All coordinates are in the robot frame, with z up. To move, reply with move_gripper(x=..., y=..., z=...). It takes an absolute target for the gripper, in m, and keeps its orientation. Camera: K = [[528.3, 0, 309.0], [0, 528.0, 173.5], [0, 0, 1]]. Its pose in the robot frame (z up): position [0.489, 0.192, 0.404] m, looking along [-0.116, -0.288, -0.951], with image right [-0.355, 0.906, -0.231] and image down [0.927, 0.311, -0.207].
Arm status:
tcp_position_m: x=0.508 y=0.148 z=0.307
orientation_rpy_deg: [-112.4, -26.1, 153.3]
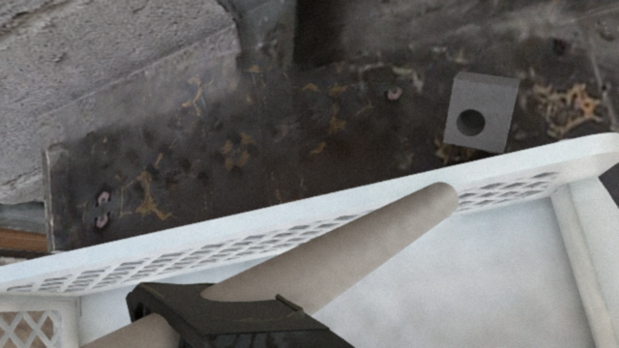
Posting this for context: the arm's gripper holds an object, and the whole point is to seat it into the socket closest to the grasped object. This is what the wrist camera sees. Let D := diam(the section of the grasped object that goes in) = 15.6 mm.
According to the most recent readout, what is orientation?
[-112.4, -26.1, 153.3]
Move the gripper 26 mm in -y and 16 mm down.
move_gripper(x=0.508, y=0.122, z=0.291)
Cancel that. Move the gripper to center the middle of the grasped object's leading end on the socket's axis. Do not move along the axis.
move_gripper(x=0.506, y=0.145, z=0.308)
